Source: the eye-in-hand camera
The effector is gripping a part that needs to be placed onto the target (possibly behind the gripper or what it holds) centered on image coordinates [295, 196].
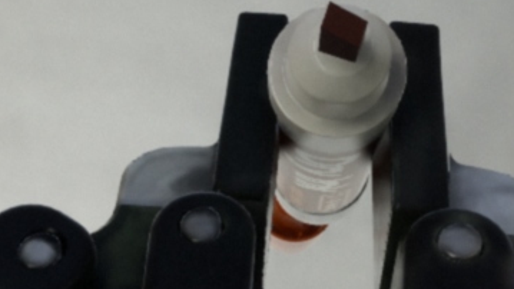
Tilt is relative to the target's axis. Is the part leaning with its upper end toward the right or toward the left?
Its upper end is leaning toward the left.
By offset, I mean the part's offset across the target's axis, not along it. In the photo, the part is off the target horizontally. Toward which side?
The right side
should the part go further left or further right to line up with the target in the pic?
further left
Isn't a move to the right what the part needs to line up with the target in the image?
No
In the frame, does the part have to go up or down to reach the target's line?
It has to go up in the frame.
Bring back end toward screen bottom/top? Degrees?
Toward screen top, 5°
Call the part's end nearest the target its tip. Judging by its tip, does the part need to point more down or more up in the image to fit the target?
down
